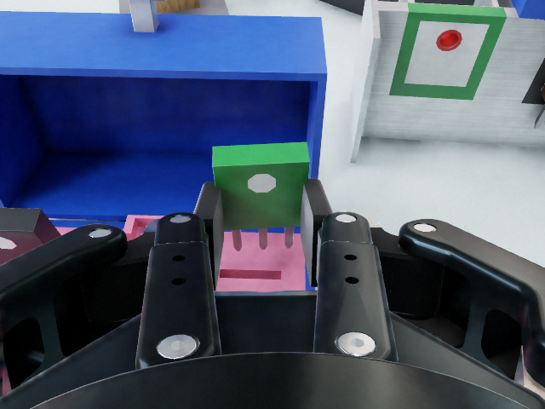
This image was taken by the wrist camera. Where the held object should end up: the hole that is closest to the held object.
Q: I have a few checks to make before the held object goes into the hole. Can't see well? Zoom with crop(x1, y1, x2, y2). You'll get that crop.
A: crop(160, 110, 360, 310)
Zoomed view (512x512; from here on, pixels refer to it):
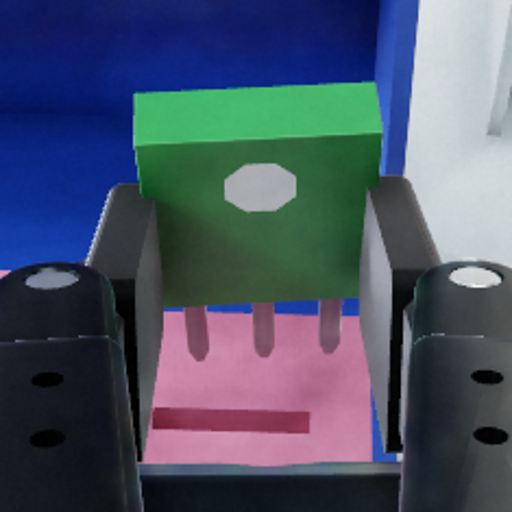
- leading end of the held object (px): (264, 355)
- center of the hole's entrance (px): (231, 420)
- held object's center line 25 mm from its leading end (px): (261, 257)
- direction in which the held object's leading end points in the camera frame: [0.00, 0.62, 0.78]
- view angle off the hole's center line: 30°
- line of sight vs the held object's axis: 33°
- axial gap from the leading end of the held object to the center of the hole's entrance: 0.0080 m
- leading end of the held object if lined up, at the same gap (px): (229, 394)
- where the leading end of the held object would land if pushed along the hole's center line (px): (265, 382)
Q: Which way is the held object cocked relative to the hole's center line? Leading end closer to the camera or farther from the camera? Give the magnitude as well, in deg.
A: 0°
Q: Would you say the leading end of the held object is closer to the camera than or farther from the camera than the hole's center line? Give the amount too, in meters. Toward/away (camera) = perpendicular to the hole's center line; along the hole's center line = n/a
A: 0.0067 m farther
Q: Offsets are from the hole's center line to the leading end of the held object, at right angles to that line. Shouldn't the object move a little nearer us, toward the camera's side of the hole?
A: Yes
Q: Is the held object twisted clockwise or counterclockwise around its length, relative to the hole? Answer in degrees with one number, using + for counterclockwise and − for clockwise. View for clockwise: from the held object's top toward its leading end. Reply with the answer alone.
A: 6
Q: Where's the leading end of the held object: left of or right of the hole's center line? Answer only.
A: right
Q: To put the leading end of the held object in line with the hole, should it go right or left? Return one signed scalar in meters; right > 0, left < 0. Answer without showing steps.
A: -0.0056
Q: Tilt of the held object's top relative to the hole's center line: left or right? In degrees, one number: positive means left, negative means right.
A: 0
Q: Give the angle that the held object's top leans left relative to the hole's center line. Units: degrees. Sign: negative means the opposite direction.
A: 0
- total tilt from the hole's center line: 0°
